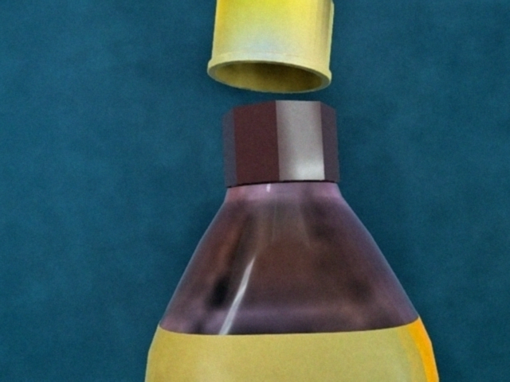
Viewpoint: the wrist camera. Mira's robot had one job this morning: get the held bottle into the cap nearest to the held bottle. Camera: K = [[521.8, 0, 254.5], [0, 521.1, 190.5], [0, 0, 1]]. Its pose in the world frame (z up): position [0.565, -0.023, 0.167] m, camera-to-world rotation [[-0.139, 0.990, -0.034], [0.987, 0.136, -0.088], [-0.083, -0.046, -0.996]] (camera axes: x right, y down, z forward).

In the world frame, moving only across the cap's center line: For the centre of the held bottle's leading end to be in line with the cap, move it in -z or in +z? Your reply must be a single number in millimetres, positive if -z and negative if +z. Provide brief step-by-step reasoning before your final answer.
Move right ≈ -3.1 mm, along [-0.05, 1.00, -0.07]
Move away from the camera ≈ 12.0 mm, along [0.00, -0.07, -1.00]
z: -3.1 × -0.07 + 12.0 × -1.0 = -11.8 mm
Final answer: 11.8
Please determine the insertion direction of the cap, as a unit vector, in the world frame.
[-1.00, -0.05, 0.00]
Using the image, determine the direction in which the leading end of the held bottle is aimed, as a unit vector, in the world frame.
[-0.98, -0.18, -0.01]
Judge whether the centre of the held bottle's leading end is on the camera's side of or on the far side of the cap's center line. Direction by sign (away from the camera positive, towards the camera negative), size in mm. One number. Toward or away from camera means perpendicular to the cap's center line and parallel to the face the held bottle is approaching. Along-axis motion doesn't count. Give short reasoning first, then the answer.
Leading end at [278, 112], cap at [268, 78]
Gap along the axis ≈ 11.1 mm
Pushed straight in, it lands at [282, 67]
Its miss has a component of 12.6 px towards the camera
Scale that way ≈ 1.05 px/mm
Offset = 12.6 / 1.05 = 12.0 mm
Final answer: -12.0
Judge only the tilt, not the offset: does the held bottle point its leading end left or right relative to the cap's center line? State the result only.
Left
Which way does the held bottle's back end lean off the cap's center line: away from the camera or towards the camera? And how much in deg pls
Towards, 1 deg
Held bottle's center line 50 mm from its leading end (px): [287, 323]
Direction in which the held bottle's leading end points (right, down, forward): [-0.04, -1.00, 0.06]
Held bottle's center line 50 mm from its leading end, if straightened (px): [259, 321]
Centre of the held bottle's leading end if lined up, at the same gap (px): [265, 120]
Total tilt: 8 deg
